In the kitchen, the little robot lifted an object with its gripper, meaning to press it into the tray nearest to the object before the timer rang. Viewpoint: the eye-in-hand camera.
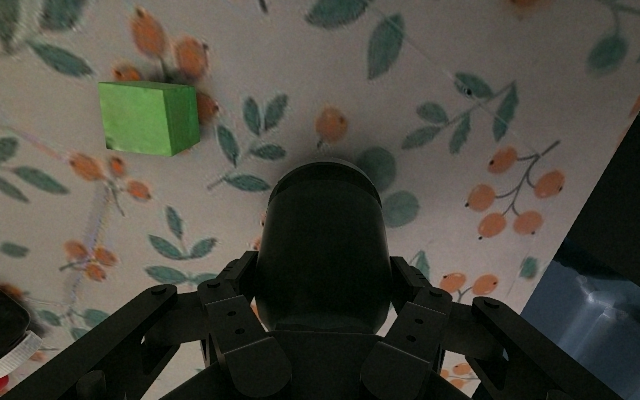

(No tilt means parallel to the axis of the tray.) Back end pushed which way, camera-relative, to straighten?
Toward the camera.

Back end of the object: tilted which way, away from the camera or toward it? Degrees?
Away from the camera, 16.0°

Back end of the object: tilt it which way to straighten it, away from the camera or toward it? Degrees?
Toward the camera, 16.0°

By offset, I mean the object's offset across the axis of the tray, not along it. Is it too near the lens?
Yes

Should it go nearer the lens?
No

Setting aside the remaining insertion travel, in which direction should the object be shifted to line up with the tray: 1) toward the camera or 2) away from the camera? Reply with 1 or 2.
2
